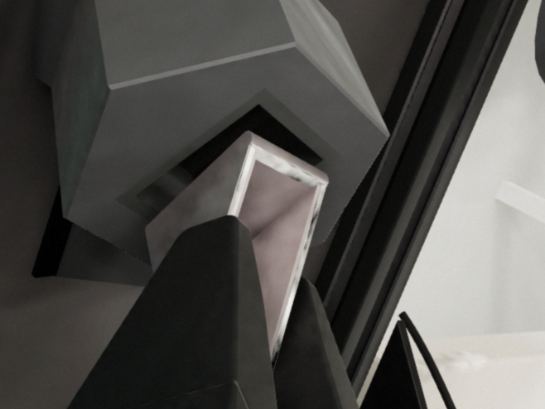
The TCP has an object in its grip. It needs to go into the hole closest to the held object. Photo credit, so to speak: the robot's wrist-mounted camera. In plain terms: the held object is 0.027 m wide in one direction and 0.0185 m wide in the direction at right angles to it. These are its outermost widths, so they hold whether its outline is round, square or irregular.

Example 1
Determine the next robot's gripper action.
Roll the object 9° clockwise, as seen from its back end. Then guide it straight in.
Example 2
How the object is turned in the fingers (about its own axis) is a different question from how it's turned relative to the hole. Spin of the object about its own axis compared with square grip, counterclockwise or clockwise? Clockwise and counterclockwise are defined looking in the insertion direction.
Counterclockwise
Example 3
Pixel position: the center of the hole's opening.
(231, 177)
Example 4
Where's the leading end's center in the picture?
(235, 198)
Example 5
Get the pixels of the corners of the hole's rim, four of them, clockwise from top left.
(134, 195), (258, 104), (323, 159), (207, 241)
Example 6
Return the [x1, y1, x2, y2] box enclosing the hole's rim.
[134, 104, 323, 241]
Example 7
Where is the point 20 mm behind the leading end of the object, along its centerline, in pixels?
(261, 288)
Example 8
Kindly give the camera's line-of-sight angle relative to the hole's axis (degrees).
46
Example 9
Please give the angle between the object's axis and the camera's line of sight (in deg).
48
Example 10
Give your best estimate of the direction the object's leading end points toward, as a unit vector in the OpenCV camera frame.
[-0.28, -0.72, 0.64]
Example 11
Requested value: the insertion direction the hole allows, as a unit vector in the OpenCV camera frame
[-0.27, -0.72, 0.64]
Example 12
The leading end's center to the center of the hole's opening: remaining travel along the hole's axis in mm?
5.2 mm
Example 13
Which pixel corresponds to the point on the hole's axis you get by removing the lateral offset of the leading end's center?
(236, 198)
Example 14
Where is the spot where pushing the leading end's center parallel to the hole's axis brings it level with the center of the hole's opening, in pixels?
(230, 178)
